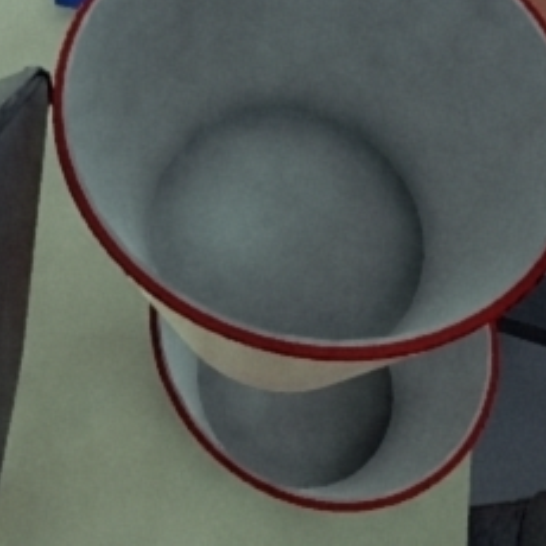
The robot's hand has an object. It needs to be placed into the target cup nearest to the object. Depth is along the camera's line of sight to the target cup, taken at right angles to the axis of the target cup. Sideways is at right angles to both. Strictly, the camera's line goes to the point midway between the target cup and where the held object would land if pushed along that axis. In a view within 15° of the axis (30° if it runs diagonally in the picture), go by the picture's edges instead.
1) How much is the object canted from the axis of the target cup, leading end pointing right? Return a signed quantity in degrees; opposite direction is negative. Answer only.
1
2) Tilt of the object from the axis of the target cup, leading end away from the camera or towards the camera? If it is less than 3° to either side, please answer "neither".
neither
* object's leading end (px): [277, 264]
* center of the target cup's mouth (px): [321, 314]
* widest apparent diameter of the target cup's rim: 347 px
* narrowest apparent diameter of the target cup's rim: 306 px
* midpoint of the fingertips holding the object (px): [299, 74]
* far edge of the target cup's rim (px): [364, 178]
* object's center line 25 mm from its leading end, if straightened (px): [297, 189]
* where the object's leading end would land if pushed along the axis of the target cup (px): [268, 297]
